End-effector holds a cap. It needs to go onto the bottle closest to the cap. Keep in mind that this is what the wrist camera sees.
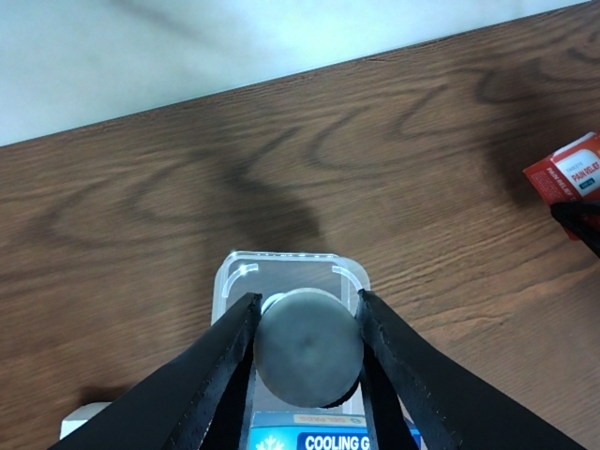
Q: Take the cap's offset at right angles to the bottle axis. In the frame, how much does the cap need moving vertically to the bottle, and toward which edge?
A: 11.9 mm, toward the bottom edge

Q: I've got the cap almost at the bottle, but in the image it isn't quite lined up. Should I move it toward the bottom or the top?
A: bottom

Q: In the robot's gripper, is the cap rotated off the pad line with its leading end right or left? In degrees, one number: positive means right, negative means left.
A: +1

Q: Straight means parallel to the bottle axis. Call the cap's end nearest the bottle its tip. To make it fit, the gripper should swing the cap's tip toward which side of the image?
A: Left

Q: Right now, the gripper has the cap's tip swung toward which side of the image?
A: Right

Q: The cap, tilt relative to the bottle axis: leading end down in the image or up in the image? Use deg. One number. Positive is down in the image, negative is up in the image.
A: -2

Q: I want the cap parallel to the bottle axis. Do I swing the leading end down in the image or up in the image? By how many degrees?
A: down, 2 deg

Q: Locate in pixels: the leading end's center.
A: (308, 336)

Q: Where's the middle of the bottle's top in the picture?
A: (326, 369)

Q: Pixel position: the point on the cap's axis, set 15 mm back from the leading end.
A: (308, 349)

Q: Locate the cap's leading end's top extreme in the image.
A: (308, 287)

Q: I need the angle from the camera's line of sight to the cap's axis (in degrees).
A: 12 deg

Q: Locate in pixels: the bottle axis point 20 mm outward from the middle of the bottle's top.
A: (341, 391)

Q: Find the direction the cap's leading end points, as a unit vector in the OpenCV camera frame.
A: [0.03, 0.15, 0.99]

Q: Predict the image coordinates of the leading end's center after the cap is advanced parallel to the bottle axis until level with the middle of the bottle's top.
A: (305, 332)
